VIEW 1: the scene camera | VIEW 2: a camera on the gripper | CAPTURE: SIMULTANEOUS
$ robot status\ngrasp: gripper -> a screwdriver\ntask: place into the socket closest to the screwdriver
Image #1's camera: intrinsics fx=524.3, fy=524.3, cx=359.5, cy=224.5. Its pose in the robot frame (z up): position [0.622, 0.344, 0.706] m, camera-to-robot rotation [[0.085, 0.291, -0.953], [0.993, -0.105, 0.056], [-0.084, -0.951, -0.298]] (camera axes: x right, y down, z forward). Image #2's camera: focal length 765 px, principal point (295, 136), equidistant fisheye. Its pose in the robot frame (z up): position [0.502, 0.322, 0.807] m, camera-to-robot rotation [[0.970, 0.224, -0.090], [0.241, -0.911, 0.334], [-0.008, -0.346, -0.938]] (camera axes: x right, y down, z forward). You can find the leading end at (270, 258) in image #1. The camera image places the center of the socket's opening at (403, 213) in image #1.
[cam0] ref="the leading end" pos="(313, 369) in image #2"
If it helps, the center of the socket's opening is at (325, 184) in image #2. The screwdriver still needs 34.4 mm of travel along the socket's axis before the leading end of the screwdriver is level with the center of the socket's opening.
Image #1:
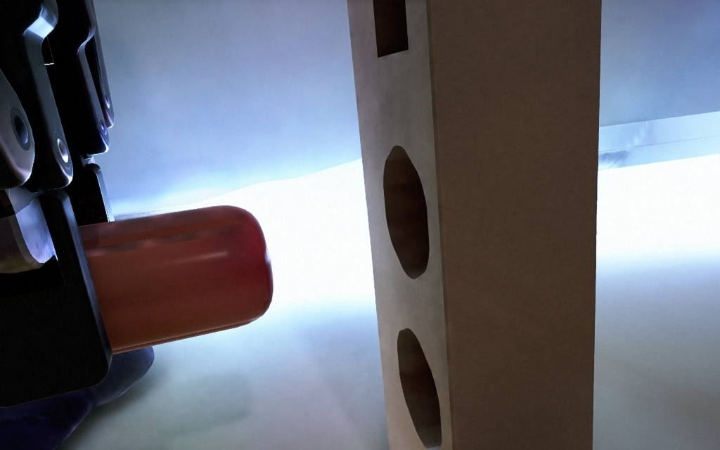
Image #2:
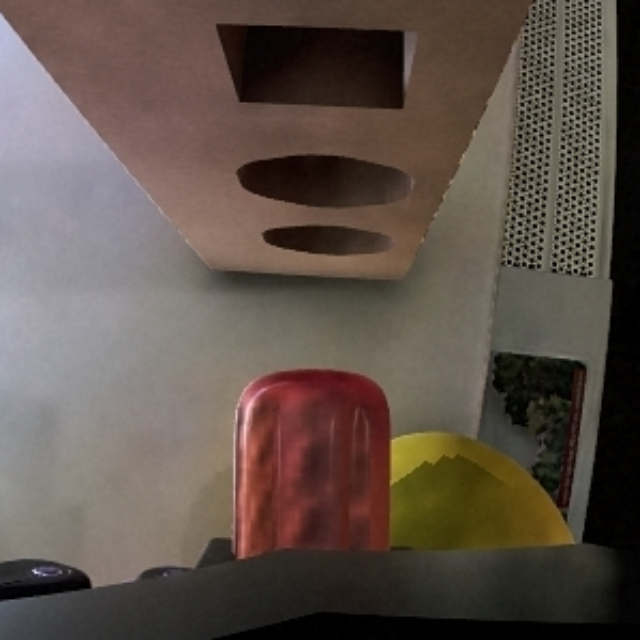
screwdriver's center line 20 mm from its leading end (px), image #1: (183, 274)
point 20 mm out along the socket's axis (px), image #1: (326, 225)
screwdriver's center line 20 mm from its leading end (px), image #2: (313, 475)
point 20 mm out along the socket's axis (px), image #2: (318, 289)
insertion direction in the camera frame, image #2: [0.07, -0.94, 0.34]
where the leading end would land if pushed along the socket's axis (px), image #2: (325, 193)
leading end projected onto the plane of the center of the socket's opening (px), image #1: (405, 236)
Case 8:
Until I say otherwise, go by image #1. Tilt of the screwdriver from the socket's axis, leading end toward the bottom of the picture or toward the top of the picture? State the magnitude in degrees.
1° up
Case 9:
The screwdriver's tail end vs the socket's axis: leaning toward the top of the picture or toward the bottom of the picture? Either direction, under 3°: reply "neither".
neither
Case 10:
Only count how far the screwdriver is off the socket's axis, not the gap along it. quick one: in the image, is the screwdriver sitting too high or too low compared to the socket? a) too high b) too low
b
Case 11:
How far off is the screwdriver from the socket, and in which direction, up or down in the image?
6 mm down
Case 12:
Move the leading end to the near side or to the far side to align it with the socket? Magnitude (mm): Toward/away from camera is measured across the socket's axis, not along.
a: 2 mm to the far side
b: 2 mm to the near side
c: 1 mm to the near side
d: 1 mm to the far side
b
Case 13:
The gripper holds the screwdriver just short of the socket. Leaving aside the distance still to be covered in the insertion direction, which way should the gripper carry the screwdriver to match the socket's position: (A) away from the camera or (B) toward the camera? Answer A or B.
B
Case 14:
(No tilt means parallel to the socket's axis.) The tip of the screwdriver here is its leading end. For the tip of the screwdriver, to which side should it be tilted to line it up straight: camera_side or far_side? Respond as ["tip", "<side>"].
["tip", "camera_side"]
